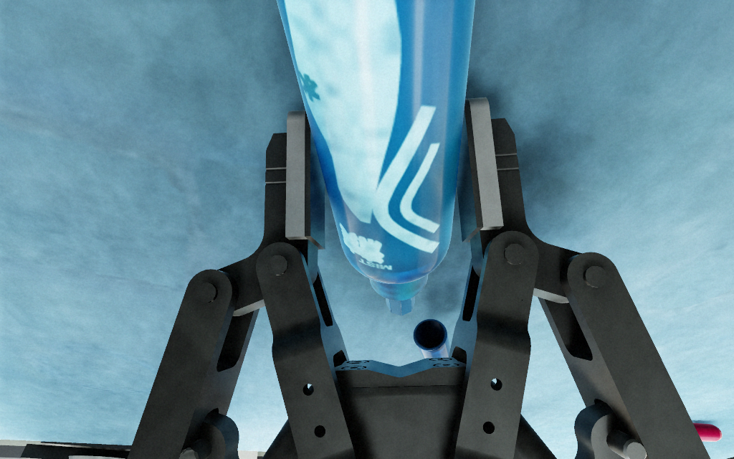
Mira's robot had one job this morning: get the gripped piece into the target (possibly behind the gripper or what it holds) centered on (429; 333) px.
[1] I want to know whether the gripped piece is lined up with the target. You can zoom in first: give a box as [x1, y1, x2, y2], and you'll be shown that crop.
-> [340, 250, 470, 380]
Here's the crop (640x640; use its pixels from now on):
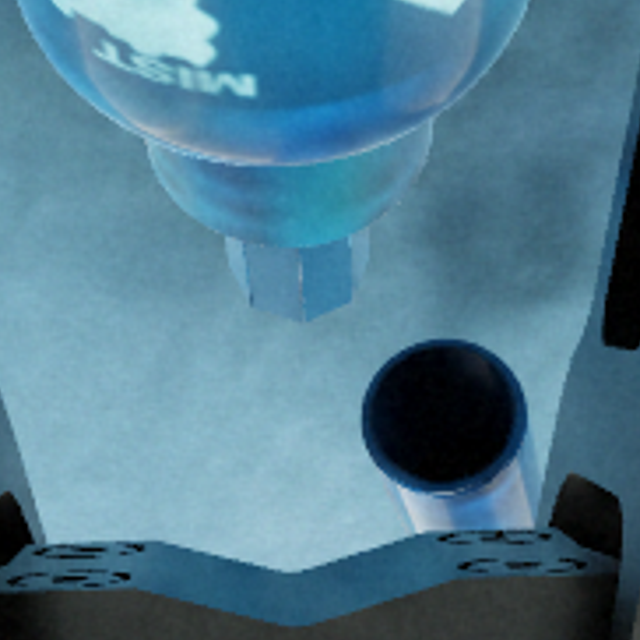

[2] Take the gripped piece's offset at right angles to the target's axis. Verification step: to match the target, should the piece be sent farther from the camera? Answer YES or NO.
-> NO

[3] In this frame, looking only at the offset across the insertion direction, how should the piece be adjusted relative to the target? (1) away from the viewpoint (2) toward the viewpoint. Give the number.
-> 2

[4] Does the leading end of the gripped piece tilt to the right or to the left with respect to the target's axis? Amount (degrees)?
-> Left, 9°

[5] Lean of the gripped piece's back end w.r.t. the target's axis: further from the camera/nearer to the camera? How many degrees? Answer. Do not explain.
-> Nearer, 3°

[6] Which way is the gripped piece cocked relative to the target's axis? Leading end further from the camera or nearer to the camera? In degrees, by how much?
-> Further, 3°

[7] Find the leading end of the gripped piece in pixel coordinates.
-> (298, 258)

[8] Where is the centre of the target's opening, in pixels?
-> (441, 412)

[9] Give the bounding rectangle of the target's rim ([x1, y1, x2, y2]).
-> [371, 347, 512, 479]

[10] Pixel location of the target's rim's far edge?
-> (417, 351)

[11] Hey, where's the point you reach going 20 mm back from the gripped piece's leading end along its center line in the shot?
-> (289, 148)

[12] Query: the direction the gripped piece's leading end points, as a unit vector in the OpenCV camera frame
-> [0.11, 0.63, 0.77]

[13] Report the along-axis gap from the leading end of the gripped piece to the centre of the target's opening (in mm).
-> 30.9 mm

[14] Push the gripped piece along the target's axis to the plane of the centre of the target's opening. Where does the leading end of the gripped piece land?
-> (356, 398)
